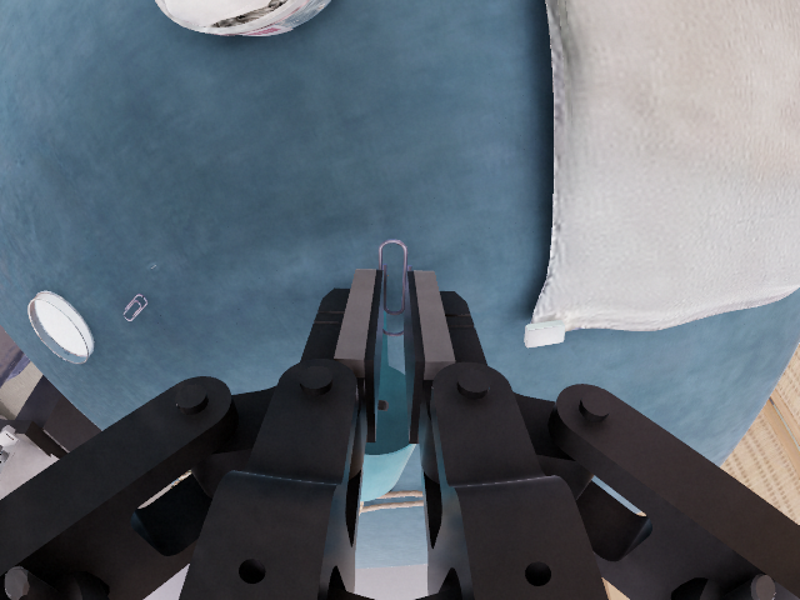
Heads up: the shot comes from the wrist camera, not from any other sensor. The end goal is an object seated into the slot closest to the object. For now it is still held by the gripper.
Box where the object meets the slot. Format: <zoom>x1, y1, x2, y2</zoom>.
<zoom>240, 210, 510, 480</zoom>
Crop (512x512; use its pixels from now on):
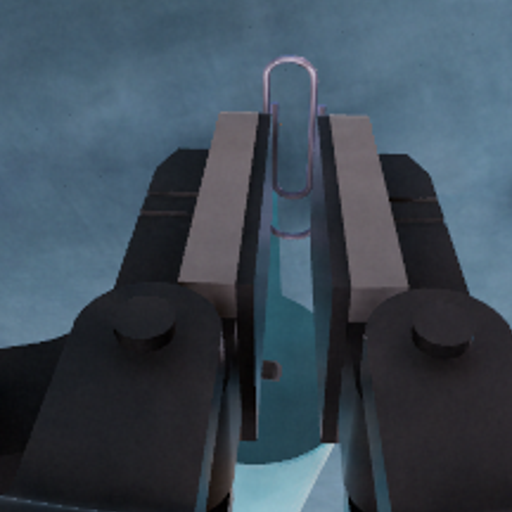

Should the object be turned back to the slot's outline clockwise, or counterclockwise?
counterclockwise

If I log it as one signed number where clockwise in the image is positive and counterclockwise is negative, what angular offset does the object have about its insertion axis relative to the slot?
6.4°

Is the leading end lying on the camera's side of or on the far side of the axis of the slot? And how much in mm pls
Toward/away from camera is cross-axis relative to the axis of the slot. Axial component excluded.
5.8 mm to the far side

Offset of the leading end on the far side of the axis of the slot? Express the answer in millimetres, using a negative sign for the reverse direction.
5.8

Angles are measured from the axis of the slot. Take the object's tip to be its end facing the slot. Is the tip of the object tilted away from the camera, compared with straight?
No

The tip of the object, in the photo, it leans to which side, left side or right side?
right

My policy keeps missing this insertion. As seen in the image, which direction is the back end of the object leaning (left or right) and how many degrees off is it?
Left, 11.6 degrees

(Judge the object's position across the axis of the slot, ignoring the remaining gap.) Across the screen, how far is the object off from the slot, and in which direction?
1.6 mm to the right

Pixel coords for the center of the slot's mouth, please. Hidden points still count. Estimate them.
(244, 366)

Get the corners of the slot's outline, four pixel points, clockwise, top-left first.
(212, 353), (278, 362), (277, 380), (210, 371)

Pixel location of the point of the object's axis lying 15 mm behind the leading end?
(292, 149)

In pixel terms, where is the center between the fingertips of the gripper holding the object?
(292, 203)

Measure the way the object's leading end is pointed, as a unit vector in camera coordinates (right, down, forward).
[-0.03, 0.86, 0.50]

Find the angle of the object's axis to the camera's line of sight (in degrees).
54.2

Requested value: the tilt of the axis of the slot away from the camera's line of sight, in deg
37.1

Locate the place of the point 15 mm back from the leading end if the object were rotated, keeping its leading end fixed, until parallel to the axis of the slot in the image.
(312, 158)

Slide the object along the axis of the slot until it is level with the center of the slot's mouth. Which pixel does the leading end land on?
(261, 343)
